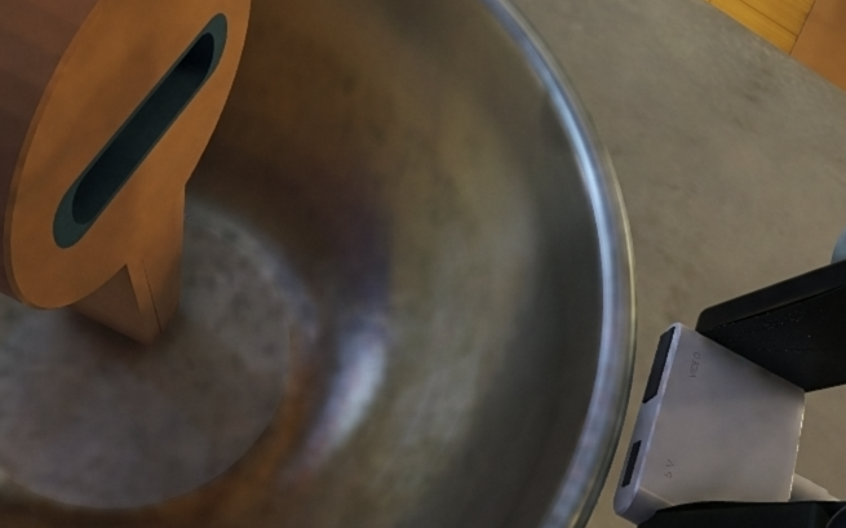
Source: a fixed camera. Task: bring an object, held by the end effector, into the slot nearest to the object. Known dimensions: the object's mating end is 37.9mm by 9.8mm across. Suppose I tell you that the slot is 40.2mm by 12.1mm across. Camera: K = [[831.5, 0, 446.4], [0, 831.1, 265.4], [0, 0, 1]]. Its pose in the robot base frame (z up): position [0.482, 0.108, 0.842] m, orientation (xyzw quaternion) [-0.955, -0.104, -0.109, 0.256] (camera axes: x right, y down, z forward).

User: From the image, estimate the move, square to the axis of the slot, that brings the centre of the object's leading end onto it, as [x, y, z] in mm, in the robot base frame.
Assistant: [0.3, 1.2, 8.6]
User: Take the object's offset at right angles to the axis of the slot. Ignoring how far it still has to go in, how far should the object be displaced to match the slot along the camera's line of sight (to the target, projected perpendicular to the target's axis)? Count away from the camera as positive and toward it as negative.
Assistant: -6.8 mm
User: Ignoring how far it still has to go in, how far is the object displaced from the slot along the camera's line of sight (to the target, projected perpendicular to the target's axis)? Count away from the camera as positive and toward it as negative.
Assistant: +6.8 mm
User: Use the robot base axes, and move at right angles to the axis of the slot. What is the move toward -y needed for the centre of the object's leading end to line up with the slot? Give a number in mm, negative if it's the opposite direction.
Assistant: -1.2
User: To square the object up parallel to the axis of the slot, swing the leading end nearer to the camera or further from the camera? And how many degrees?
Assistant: nearer, 1°
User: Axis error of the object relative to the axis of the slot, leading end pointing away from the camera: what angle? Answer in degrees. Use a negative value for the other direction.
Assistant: 1
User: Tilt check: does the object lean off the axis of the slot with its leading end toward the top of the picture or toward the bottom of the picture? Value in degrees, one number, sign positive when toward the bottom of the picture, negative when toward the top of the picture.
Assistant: 0
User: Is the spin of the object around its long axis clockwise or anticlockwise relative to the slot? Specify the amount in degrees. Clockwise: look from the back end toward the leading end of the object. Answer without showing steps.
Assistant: clockwise, 1°
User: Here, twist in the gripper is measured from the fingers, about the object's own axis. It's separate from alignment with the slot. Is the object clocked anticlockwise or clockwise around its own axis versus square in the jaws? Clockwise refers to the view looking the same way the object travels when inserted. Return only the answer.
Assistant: clockwise
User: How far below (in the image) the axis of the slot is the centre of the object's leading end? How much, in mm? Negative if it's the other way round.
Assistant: 5.4
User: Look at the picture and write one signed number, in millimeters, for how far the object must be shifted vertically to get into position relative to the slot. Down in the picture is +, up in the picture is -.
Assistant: -5.4 mm
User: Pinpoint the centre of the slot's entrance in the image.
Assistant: [149, 124]
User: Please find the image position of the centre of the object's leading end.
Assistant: [643, 410]
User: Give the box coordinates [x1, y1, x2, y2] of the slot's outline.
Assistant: [72, 34, 214, 224]
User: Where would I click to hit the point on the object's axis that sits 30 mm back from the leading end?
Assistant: [799, 487]
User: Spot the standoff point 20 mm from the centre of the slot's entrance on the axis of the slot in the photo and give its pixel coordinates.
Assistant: [261, 181]
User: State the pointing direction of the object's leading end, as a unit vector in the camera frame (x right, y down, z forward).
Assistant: [-0.90, -0.44, -0.01]
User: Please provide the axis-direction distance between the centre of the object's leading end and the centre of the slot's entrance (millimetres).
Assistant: 94.2 mm
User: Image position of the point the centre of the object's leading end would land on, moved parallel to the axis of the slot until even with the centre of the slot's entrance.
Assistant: [147, 160]
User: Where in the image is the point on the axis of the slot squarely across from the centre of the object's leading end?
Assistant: [669, 387]
